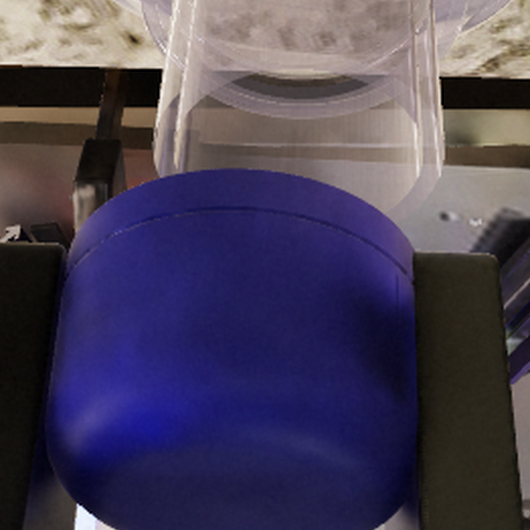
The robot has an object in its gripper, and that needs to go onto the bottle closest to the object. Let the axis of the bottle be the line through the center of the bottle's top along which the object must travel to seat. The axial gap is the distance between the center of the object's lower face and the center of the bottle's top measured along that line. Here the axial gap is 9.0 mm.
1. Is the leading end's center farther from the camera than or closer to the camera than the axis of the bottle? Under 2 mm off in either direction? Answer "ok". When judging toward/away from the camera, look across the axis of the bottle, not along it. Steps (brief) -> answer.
Leading end at [243, 282], bottle at [296, 160]
Gap along the axis ≈ 9.0 mm
Pushed straight on, it lands at [248, 202]
Its miss has a component of 44.5 px farther from the camera
Scale that way ≈ 7.28 px/mm
Offset = 44.5 / 7.28 = 6.1 mm
=> farther
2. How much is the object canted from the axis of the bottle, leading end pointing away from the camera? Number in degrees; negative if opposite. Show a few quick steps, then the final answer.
If it were straight, the object would be seen about 55° from end-on
It's seen about 55° from end-on
Its back end leans 55 - 55 = 0°
=> 0
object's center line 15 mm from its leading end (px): [233, 437]
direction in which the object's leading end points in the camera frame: [0.07, -0.80, 0.60]
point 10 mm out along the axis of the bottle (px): [293, 251]
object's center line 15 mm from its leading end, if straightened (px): [232, 437]
